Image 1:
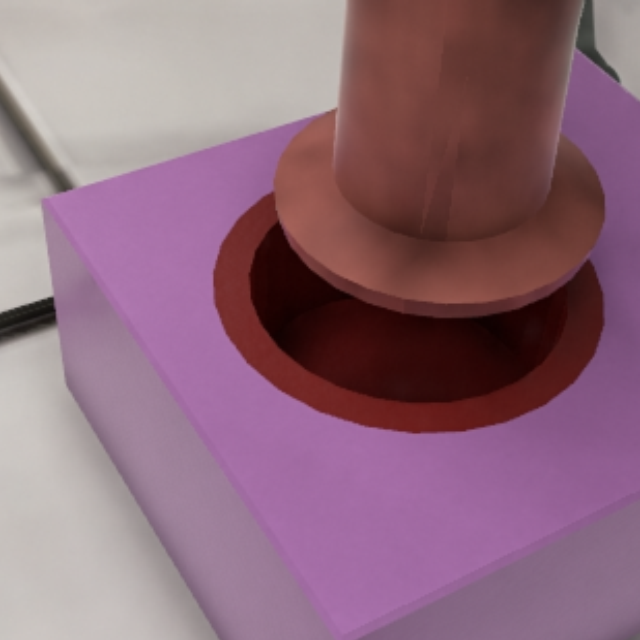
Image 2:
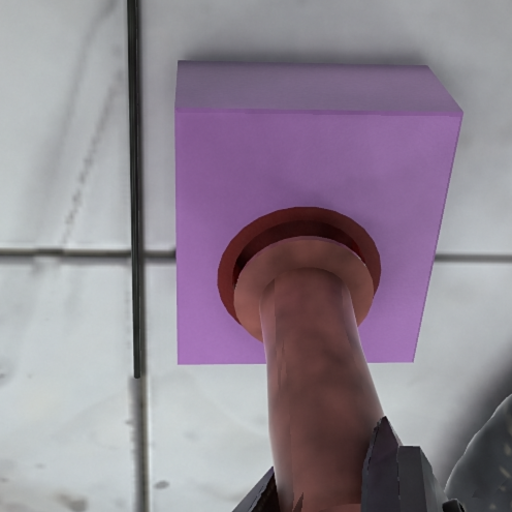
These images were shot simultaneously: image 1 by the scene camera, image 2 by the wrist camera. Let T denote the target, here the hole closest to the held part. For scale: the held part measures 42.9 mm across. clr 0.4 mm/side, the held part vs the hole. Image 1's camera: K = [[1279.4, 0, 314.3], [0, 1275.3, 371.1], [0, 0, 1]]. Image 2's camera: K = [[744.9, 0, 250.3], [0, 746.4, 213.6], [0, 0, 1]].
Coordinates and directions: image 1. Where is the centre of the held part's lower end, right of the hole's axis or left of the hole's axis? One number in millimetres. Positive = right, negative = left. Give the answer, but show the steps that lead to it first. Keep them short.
Leading end at (436, 205), hole at (408, 283)
Gap along the axis ≈ 12.3 mm
Pushed straight in, it lands at (426, 273)
Its miss has a component of 15.4 px right
Scale that way ≈ 7.24 px/mm
Offset = 15.4 / 7.24 = 2.1 mm
Answer: 2.1
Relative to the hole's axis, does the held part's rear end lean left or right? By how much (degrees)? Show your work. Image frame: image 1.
Leading end at (436, 205)
20 mm back along its center line: (453, 77)
If it were straight, that would be at (457, 77)
The difference has a component of 4.1 px left
At about 8.33 px/mm, that's 4.1 / 8.33 = 0.5 mm
Its rear end leans asin(0.5 / 20) = 1° that way, so its leading end points right
Answer: Left, 1°
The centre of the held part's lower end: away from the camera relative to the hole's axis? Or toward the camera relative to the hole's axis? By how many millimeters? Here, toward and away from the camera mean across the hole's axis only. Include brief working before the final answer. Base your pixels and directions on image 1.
Image 1: leading end at (436, 205), hole at (408, 283)
Image 2: leading end at (302, 292), hole at (299, 277)
Let g be the gap along the axis, d the offset away from image 1's camera, and s the offset to the right in image 1
s ≈ 2.1 mm
In image 1 it looks 10.7 mm out along the axis: 0.73 g + 0.68 d - 0.01 s = 10.7
In image 2 it looks 4.6 mm out along the axis: 0.59 g - 0.64 d - 0.49 s = 4.6
Solving: g = 12.3 mm, d = 2.6 mm
Answer: Away, 2.6 mm
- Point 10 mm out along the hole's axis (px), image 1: (416, 228)
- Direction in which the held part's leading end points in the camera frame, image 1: [-0.03, 0.67, 0.74]
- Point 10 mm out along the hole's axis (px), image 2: (303, 296)
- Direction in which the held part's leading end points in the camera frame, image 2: [-0.05, -0.53, 0.85]
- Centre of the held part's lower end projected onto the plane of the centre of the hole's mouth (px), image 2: (298, 269)
